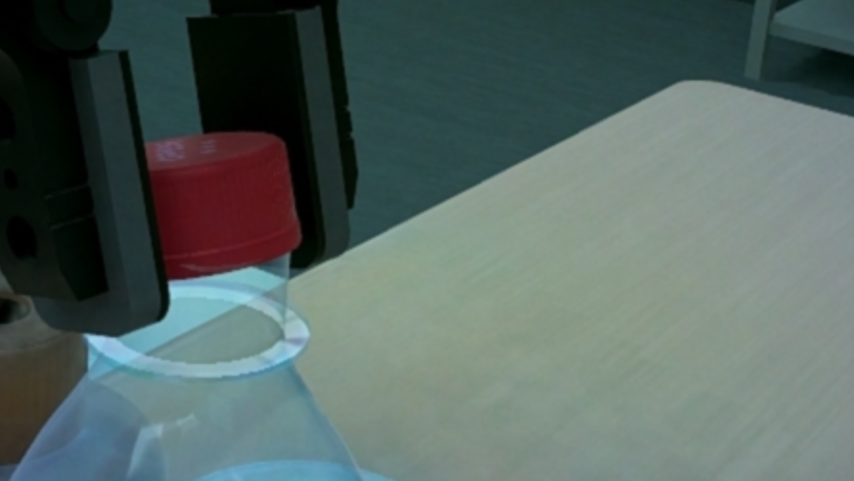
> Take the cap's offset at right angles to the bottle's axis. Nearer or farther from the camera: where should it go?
nearer

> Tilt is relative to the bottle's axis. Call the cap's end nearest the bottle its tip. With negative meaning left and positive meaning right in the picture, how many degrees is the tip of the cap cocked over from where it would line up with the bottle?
11°

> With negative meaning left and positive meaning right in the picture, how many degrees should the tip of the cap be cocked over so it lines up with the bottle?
-11°

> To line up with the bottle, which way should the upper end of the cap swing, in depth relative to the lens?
Toward the lens
